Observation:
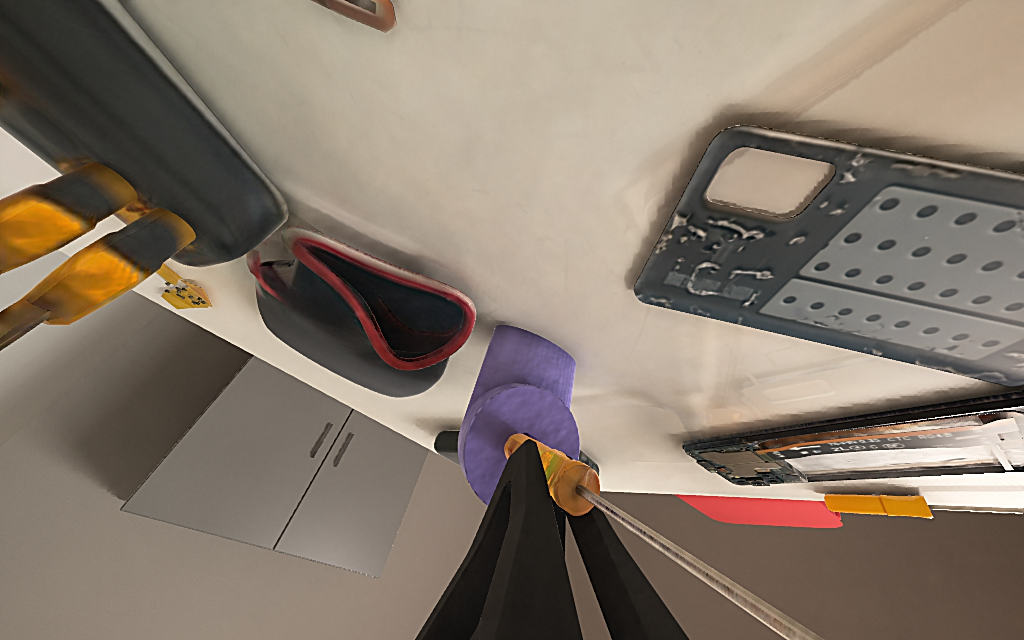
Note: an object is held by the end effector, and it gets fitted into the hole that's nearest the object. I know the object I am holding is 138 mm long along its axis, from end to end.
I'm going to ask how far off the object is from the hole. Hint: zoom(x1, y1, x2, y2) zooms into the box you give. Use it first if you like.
zoom(460, 380, 570, 490)
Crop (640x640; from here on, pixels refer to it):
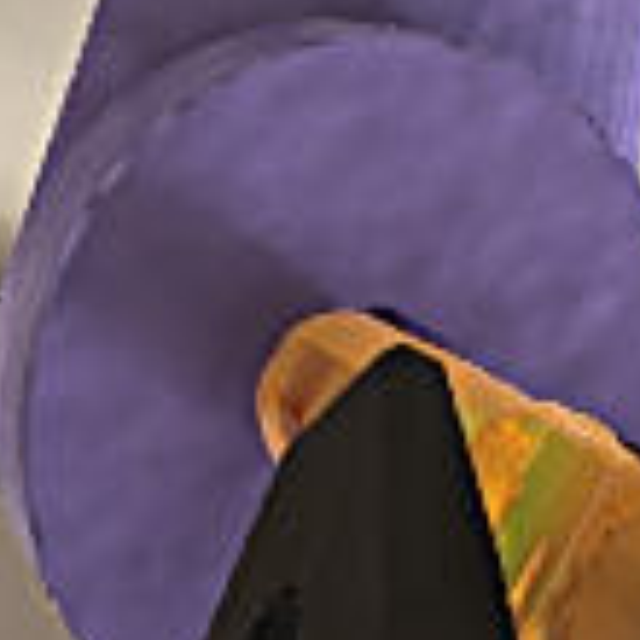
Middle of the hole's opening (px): [380, 400]
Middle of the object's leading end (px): [328, 391]
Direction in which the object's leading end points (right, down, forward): [-0.32, 0.13, 0.94]
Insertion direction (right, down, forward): [-0.32, 0.12, 0.94]
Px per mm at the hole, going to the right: 12.4
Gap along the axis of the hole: 0.8 mm
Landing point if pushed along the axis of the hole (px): [324, 389]
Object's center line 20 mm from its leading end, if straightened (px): [429, 465]
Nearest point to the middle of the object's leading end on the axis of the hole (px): [384, 402]
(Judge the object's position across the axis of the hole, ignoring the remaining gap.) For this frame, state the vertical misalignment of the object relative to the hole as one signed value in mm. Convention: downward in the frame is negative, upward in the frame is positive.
+1.2 mm
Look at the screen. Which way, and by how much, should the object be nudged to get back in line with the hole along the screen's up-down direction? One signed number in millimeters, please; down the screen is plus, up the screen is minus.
+1.2 mm
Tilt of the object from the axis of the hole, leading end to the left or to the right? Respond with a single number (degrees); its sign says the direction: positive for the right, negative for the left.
-0.2
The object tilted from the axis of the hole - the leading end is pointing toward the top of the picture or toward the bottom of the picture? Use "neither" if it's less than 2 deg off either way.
neither
